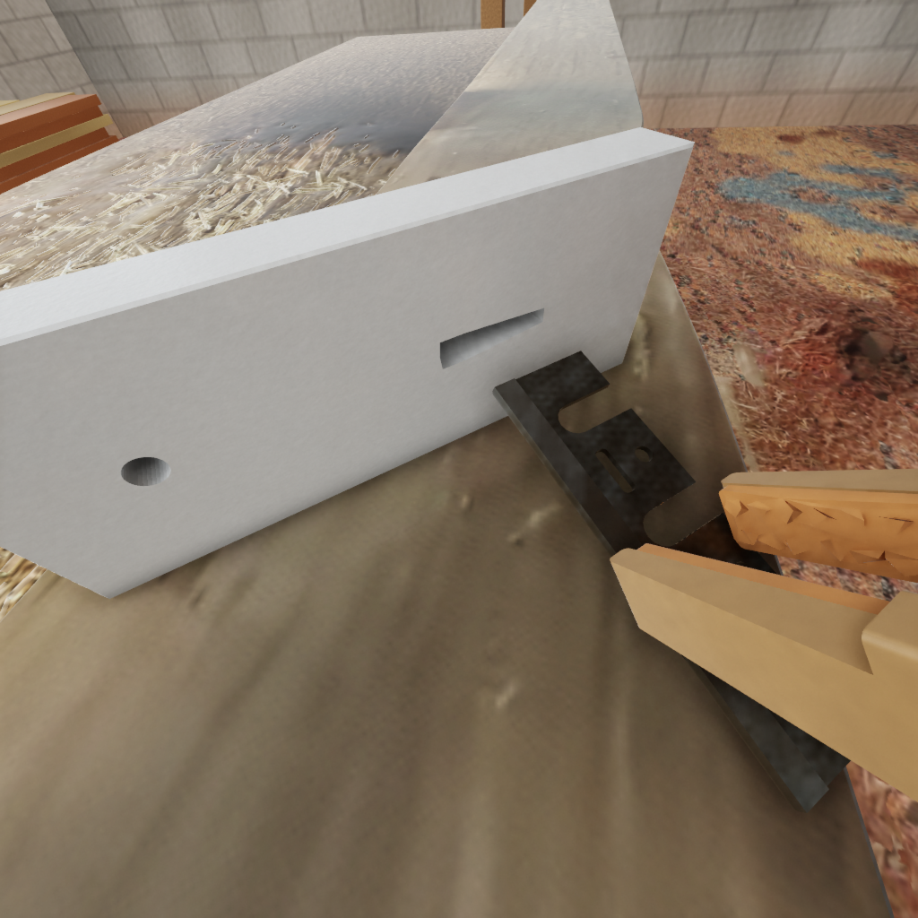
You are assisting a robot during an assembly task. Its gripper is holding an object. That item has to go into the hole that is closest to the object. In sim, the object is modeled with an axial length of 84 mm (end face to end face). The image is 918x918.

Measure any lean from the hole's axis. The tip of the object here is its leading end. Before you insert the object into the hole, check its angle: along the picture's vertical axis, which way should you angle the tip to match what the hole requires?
Down
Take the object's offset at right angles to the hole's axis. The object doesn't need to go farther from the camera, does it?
No, it doesn't.
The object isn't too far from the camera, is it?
Yes, it is.
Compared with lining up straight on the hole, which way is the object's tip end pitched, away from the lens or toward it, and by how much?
Toward the lens, 11°
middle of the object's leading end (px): (537, 371)
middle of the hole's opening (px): (493, 335)
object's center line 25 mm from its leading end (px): (606, 457)
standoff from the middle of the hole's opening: 14 mm
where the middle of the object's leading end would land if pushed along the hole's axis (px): (504, 340)
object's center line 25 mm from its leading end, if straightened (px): (614, 441)
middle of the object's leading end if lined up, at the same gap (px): (527, 366)
